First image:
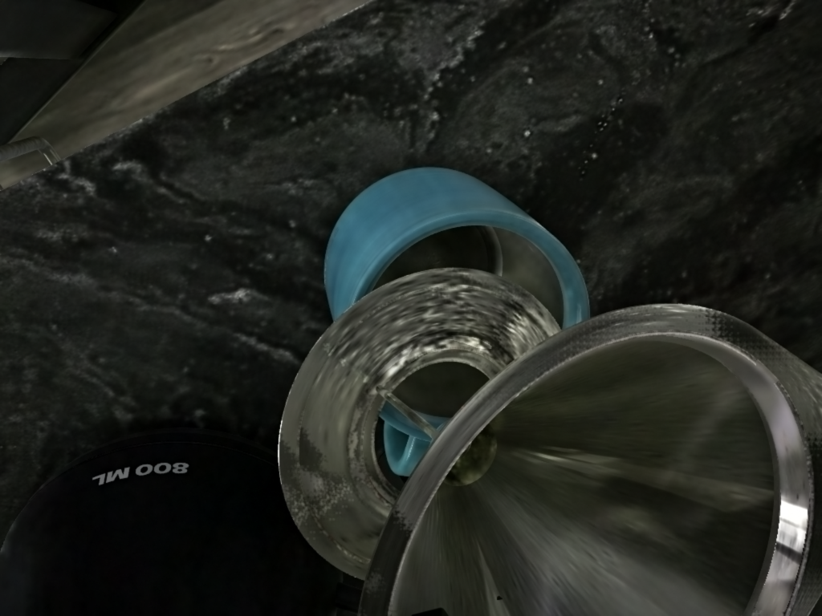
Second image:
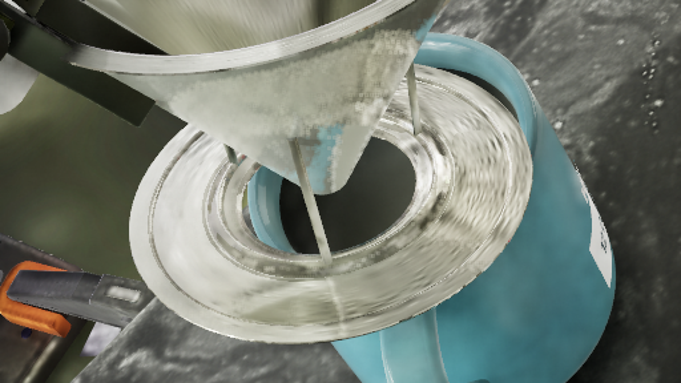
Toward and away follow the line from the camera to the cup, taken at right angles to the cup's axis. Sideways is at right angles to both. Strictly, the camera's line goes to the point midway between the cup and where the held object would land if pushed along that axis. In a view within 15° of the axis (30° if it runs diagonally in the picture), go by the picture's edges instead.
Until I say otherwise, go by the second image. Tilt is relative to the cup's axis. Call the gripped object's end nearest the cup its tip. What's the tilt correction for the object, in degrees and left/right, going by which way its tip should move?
15.0° right
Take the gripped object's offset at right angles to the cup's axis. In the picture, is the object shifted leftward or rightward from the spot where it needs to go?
It's shifted leftward.
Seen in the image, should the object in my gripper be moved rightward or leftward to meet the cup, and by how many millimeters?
Rightward, 18 mm
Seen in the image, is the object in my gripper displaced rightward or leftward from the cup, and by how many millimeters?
Leftward, 18 mm
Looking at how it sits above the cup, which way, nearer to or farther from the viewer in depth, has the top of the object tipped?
Away from the viewer
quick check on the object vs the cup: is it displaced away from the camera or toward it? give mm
toward the camera, 19 mm
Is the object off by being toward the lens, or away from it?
Toward the lens, 19 mm.
